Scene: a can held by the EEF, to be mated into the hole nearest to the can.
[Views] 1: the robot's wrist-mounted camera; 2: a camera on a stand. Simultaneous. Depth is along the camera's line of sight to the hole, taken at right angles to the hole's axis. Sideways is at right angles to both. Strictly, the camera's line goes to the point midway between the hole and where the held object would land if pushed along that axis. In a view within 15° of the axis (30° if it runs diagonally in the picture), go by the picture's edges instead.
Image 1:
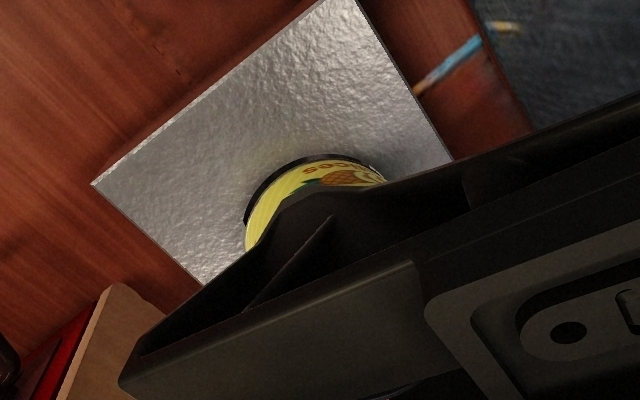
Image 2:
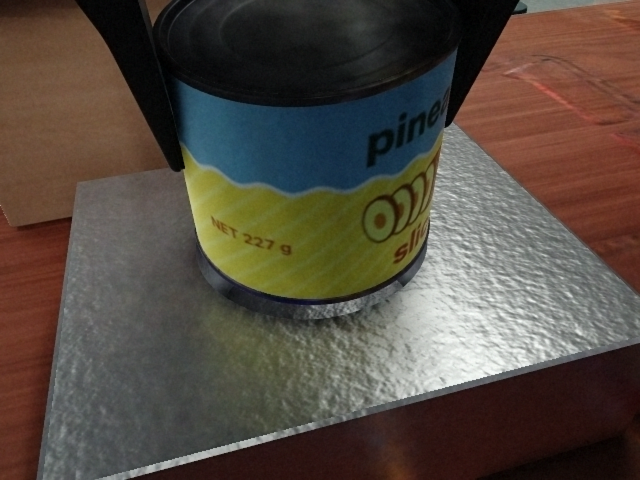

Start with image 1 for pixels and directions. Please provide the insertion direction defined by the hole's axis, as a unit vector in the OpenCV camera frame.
[-0.20, -0.38, 0.90]

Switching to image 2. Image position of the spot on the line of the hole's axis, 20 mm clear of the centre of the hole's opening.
(308, 174)

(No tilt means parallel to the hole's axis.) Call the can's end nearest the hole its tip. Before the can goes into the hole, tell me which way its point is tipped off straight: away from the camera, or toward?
Away

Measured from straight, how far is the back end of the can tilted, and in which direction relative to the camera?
6.1°, toward the camera

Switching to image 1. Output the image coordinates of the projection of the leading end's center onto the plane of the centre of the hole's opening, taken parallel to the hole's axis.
(322, 229)

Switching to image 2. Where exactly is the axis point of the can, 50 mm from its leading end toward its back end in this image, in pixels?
(309, 40)

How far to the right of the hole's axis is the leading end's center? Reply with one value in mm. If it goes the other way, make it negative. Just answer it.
0.5

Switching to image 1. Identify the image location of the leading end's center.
(326, 237)

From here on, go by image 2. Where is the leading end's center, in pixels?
(312, 215)

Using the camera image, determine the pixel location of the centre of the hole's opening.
(311, 234)

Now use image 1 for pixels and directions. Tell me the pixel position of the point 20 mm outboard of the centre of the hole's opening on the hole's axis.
(334, 254)

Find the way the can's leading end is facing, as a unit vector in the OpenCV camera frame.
[-0.28, -0.32, 0.91]

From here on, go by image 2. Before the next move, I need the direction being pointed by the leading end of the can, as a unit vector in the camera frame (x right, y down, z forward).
[0.00, 0.72, 0.70]

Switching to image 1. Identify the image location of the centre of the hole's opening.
(323, 230)

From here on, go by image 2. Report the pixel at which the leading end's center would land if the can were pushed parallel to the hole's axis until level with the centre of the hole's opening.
(313, 234)
